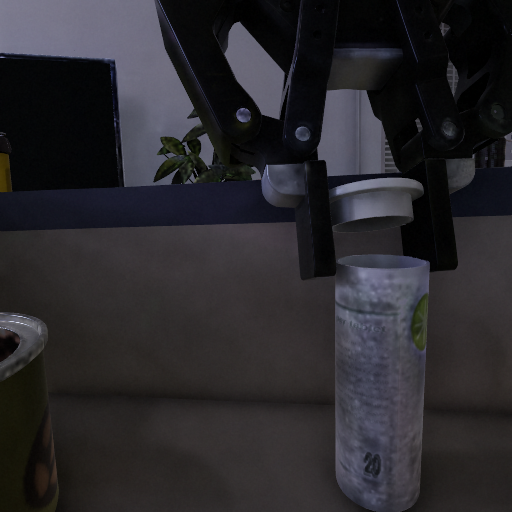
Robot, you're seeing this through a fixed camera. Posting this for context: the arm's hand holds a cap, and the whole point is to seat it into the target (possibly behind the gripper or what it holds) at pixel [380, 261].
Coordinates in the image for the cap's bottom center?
[370, 225]

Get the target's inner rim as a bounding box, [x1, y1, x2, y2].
[338, 254, 426, 268]

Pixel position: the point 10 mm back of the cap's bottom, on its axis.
[367, 196]

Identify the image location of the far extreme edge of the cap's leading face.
[371, 231]

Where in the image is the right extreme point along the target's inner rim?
[426, 261]

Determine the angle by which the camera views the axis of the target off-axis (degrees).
81

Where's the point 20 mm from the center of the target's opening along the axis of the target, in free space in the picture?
[381, 200]

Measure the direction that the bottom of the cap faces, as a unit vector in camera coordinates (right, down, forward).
[0.07, 0.99, -0.12]

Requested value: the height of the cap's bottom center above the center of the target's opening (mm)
11.8

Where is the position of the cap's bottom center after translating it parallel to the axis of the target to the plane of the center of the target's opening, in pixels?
[369, 259]

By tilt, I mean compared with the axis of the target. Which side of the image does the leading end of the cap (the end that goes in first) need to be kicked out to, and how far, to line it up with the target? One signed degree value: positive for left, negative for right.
7°

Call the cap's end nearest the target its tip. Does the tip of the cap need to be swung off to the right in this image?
No.

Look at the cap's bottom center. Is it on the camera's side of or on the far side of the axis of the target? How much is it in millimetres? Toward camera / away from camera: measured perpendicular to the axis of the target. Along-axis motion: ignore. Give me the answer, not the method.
3.3 mm to the far side

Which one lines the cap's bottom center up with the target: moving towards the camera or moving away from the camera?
Towards

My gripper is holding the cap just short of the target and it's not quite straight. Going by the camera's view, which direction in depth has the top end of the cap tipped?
Away from the camera

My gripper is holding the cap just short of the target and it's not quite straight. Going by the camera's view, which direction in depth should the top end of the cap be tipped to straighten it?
Toward the camera

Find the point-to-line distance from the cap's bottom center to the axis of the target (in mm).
4.8
